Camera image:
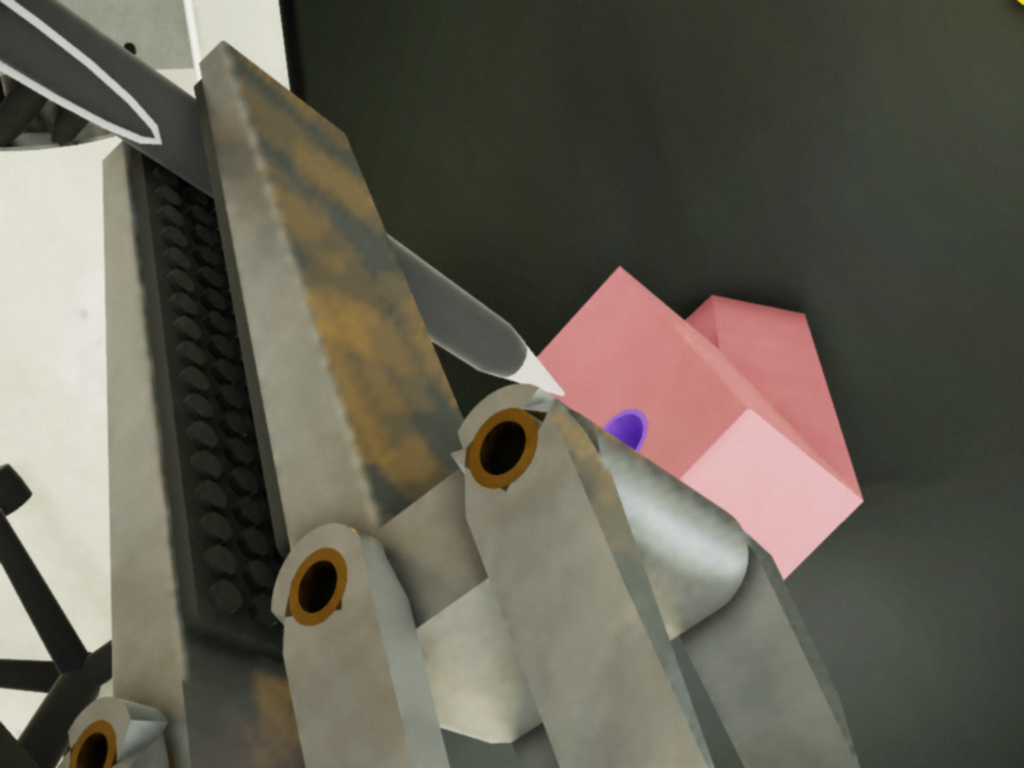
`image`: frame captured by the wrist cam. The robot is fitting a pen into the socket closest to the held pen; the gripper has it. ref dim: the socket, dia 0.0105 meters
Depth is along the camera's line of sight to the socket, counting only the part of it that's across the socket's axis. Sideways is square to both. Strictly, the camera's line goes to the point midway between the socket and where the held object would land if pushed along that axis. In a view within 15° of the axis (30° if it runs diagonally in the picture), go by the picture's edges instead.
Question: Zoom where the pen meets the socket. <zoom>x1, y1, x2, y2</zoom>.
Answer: <zoom>410, 240, 730, 560</zoom>
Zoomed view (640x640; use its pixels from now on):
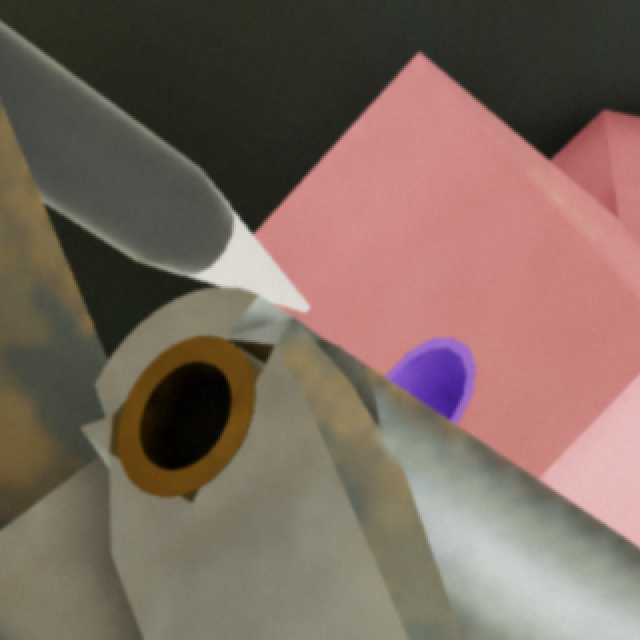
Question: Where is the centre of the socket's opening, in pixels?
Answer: (421, 398)
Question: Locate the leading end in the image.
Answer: (306, 308)
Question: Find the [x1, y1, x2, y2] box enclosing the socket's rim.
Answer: [377, 347, 466, 449]
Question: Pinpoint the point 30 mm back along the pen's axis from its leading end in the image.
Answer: (80, 154)
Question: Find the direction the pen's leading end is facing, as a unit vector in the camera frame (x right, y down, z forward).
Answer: [0.61, 0.40, 0.69]
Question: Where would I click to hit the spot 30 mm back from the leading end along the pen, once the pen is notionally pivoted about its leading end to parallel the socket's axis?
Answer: (51, 123)
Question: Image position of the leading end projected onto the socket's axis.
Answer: (291, 303)
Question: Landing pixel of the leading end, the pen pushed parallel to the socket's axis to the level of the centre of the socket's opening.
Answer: (437, 403)
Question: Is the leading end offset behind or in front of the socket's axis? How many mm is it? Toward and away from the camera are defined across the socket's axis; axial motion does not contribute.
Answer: in front, 2 mm
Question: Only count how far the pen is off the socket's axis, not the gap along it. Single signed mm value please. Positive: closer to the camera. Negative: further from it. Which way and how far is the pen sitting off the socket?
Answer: 2
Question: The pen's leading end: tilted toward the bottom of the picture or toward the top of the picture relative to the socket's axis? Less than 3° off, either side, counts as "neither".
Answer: neither
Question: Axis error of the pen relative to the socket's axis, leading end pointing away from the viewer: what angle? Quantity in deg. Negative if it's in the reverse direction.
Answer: 11
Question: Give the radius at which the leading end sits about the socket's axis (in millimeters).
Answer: 2 mm
